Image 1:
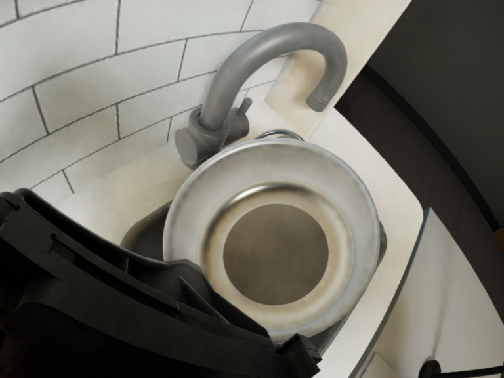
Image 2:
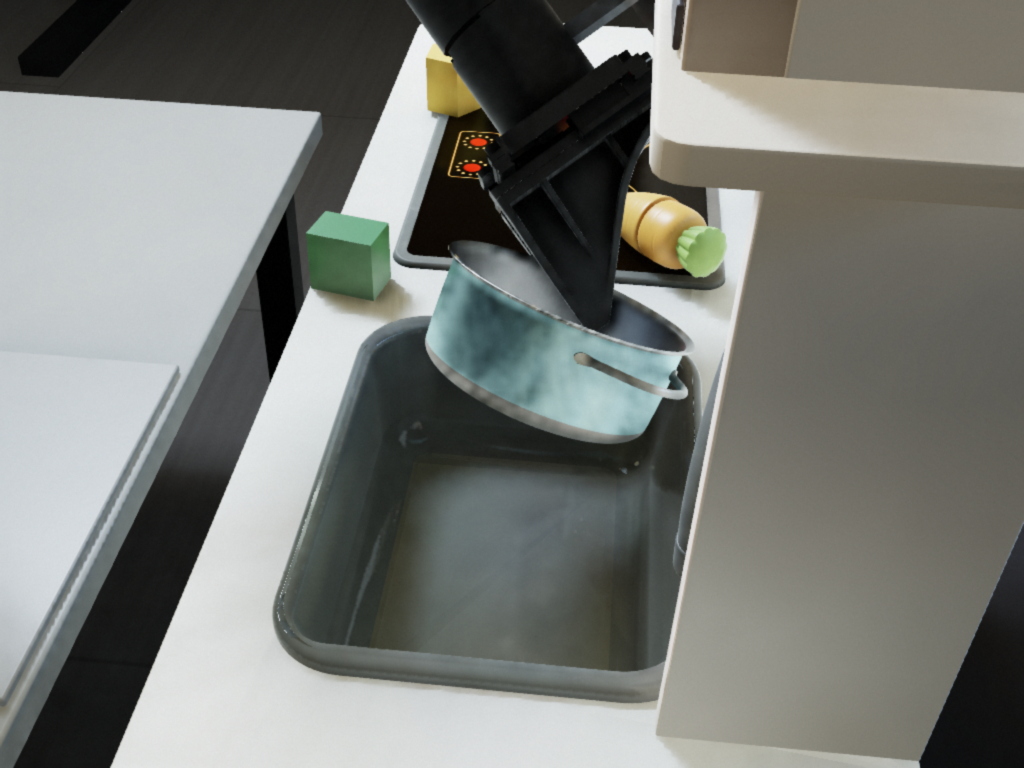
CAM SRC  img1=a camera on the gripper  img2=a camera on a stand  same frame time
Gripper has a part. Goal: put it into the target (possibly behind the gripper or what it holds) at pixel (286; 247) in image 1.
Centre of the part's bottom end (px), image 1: [275, 252]
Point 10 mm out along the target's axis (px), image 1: [291, 243]
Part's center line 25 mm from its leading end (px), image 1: [272, 242]
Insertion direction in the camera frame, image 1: [-0.34, 0.49, 0.80]
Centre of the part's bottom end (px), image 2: [529, 396]
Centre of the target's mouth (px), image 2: [510, 467]
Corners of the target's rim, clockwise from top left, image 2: [377, 316], [686, 340], [696, 679], [271, 639]
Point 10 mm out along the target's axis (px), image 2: [510, 451]
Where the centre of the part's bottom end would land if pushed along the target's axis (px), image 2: [527, 434]
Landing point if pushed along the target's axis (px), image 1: [262, 260]
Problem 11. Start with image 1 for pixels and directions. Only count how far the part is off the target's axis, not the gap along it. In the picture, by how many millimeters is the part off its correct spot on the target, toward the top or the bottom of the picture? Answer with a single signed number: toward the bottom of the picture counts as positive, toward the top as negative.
+13.1 mm
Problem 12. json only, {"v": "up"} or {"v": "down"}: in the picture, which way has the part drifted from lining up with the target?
{"v": "down"}
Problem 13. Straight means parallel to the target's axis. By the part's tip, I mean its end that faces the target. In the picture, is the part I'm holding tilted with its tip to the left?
No
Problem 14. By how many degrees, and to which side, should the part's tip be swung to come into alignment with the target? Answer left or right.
29 degrees, left
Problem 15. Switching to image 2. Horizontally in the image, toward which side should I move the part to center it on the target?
The left.
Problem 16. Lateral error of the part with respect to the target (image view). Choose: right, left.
Right
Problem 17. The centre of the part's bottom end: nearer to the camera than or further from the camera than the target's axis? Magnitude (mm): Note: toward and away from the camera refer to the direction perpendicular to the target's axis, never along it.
24.0 mm further
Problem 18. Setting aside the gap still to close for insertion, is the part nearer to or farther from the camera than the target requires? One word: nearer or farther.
farther
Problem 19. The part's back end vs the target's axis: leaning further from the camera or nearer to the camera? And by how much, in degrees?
22° further
